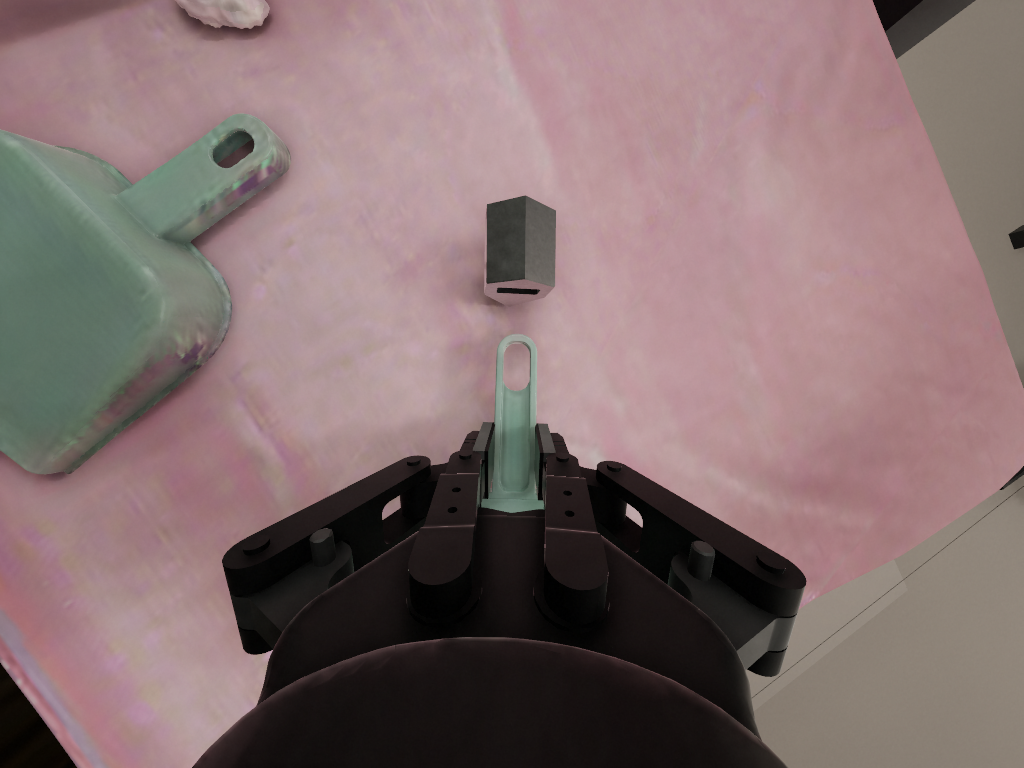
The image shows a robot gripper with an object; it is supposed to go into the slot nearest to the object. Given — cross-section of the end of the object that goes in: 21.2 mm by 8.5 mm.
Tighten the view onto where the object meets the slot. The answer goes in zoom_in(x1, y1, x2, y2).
zoom_in(440, 240, 670, 470)
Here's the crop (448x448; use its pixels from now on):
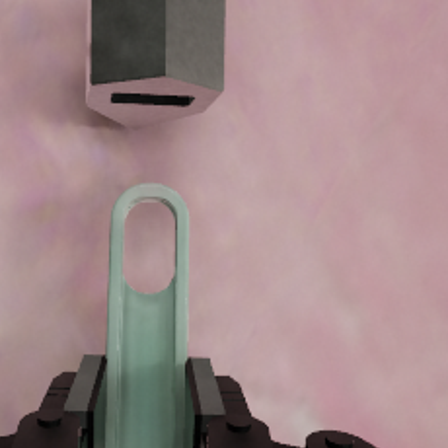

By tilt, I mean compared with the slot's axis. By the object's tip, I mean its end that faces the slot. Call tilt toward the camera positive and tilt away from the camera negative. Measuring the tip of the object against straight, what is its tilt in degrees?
-2°

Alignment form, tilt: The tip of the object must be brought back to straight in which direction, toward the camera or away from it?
The tip must be brought back 2° toward the camera.

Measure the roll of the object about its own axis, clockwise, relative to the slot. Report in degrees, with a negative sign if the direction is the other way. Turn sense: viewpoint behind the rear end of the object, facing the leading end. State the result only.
-9

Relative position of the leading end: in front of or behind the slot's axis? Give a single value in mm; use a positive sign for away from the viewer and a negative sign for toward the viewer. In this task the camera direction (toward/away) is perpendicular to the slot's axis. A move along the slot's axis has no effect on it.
-3.4
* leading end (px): x=150, y=184
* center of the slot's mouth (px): x=152, y=99
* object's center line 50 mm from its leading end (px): x=146, y=371
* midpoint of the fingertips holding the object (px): x=145, y=400
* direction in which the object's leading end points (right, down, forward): [0.02, -1.00, 0.02]
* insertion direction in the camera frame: [0.01, -1.00, -0.02]
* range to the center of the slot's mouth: 16.8 cm
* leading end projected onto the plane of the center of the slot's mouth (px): x=151, y=96
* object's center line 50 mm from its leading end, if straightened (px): x=148, y=370
